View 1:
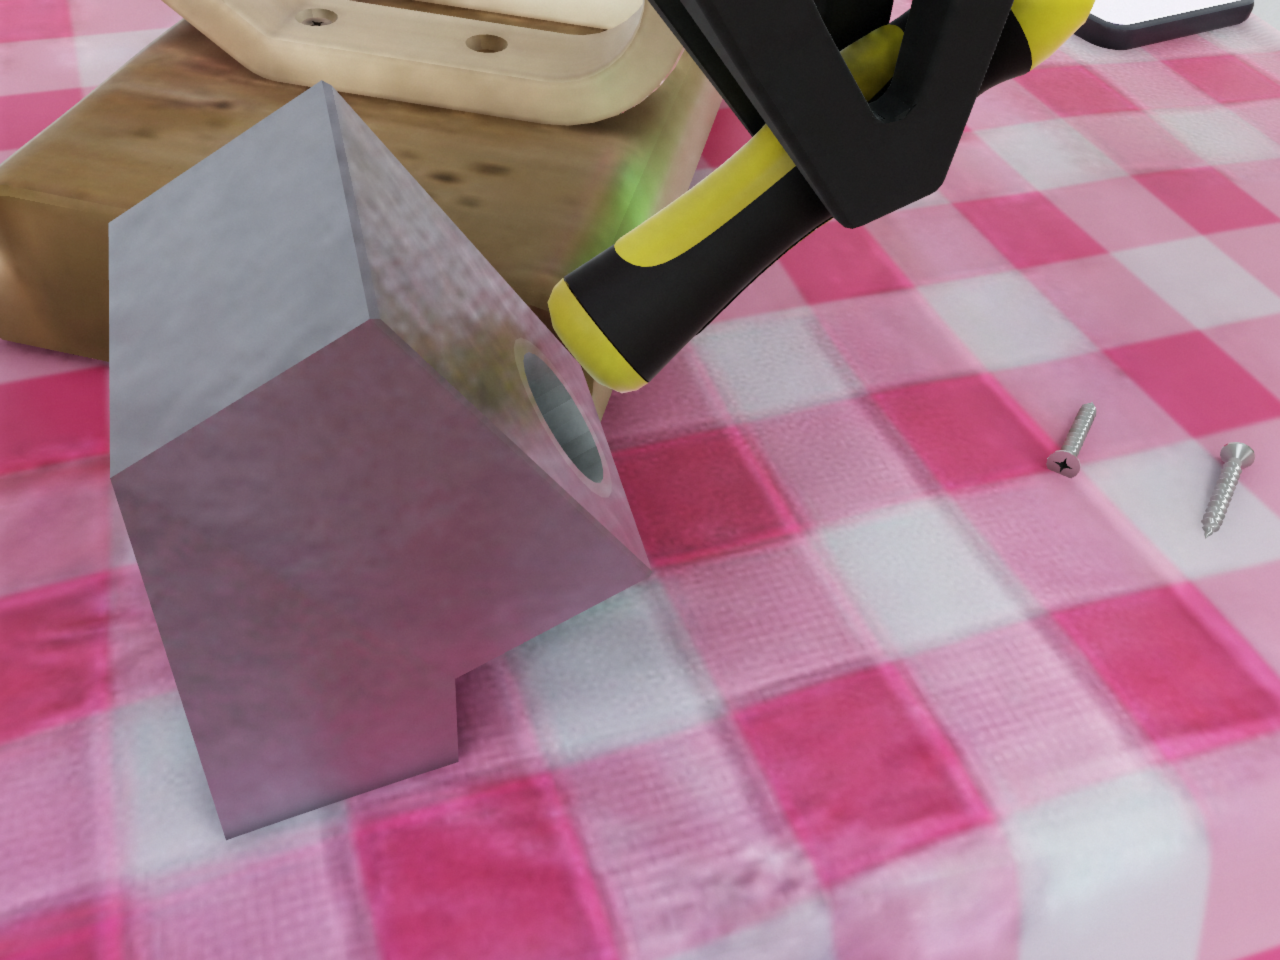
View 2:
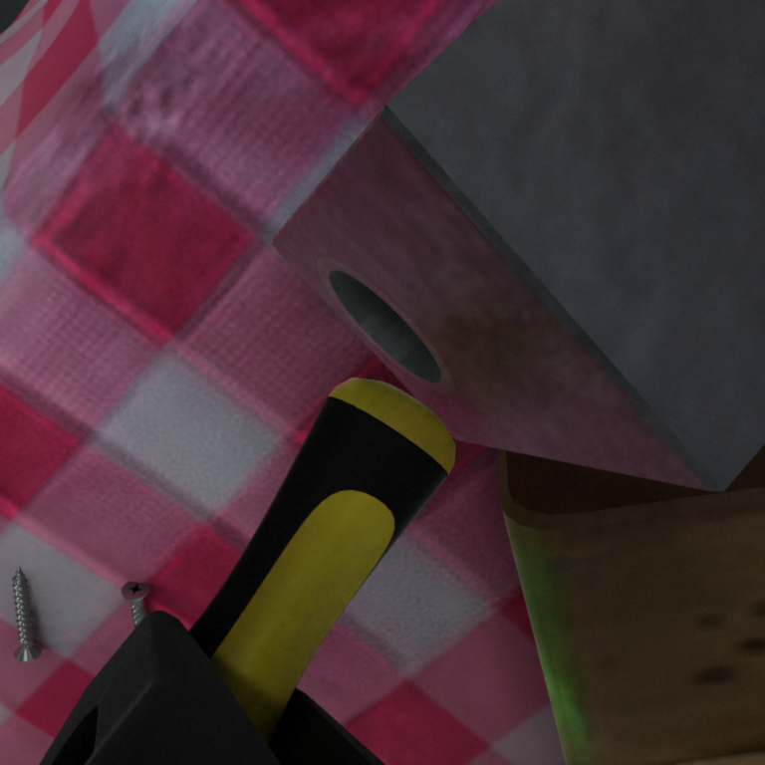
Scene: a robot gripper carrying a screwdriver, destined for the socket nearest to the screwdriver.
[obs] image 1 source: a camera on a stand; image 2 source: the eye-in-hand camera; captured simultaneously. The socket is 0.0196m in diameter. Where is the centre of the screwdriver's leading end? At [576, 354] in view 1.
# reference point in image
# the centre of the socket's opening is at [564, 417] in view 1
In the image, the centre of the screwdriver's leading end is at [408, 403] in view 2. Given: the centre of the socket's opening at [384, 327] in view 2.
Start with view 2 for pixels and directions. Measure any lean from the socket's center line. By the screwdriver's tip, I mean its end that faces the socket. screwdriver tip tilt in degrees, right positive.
-10.8
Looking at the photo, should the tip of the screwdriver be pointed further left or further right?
It should be pointed further right.
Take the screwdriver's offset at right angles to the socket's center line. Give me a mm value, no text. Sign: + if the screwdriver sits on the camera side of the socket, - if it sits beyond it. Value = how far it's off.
-2.1
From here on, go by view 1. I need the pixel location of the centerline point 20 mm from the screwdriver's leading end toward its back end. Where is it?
[690, 260]
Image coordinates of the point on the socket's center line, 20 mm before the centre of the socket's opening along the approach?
[695, 343]
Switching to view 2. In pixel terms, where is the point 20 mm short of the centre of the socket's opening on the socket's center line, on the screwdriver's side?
[272, 439]
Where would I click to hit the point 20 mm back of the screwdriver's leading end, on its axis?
[322, 535]
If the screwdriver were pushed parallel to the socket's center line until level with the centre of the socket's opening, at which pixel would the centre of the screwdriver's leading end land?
[431, 379]
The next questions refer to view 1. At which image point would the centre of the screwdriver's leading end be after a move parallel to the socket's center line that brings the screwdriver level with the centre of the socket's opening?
[550, 370]
